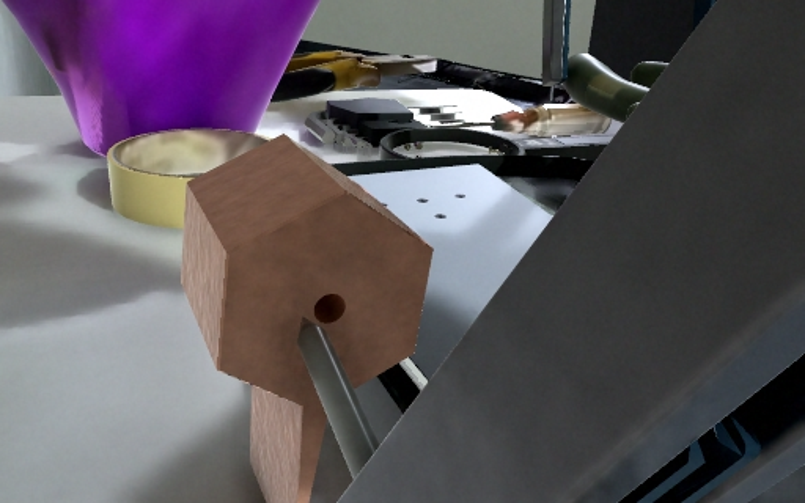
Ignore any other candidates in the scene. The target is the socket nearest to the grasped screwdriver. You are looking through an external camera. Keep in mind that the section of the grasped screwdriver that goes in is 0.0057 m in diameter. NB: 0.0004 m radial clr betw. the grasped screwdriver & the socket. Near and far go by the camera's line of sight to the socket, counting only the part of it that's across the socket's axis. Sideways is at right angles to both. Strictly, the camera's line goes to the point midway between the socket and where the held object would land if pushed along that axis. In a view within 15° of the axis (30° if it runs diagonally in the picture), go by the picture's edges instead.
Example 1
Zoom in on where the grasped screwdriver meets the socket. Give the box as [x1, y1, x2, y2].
[220, 260, 390, 430]
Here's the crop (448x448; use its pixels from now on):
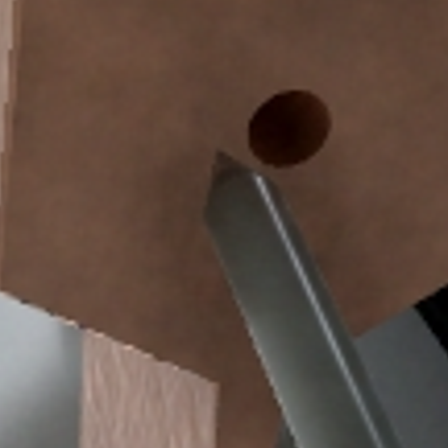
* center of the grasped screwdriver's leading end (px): (216, 148)
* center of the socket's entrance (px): (289, 129)
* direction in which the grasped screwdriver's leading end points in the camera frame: [-0.36, -0.53, 0.77]
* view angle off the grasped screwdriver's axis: 40°
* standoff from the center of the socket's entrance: 4.3 mm
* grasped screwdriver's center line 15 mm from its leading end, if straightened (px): (288, 255)
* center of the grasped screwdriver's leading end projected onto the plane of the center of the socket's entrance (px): (198, 121)
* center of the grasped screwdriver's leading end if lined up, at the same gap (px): (309, 155)

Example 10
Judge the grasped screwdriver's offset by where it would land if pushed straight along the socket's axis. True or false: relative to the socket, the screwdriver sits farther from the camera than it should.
False

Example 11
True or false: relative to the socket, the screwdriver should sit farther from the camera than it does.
True

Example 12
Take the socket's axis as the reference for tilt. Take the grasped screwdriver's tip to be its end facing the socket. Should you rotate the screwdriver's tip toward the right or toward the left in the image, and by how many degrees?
Toward the left, 7°

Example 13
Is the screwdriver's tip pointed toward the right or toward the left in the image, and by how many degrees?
Toward the right, 7°

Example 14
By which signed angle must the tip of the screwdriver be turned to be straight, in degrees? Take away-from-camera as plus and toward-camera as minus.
+6°

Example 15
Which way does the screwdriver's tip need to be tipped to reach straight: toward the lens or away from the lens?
Away from the lens, by 6°.
